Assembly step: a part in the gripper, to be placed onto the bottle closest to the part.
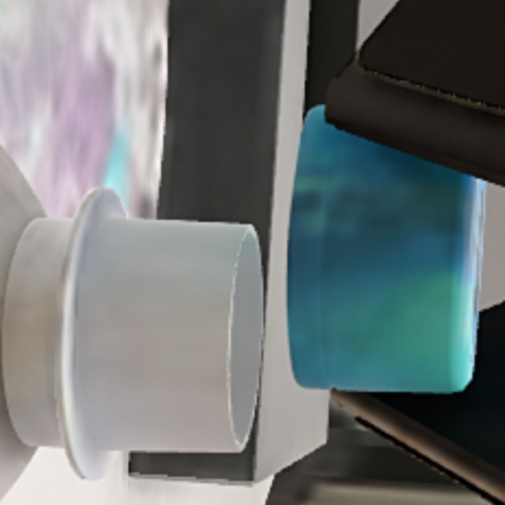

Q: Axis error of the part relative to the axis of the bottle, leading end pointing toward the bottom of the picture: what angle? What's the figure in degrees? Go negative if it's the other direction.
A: 0

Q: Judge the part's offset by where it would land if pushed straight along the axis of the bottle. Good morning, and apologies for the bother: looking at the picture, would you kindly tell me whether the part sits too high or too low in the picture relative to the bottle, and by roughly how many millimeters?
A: Too high, by 10.0 mm

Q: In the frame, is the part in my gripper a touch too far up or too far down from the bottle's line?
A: up

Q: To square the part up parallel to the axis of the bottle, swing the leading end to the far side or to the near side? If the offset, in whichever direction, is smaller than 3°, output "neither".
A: neither

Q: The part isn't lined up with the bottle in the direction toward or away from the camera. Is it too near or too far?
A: Too far

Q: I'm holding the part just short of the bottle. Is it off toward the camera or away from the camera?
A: It's off away from the camera.
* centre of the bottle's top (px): (246, 338)
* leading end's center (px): (307, 248)
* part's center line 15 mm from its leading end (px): (458, 249)
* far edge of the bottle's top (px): (262, 335)
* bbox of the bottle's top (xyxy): [226, 223, 263, 453]
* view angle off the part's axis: 83°

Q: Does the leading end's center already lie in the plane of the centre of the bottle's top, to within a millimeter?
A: no
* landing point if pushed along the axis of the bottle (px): (257, 248)
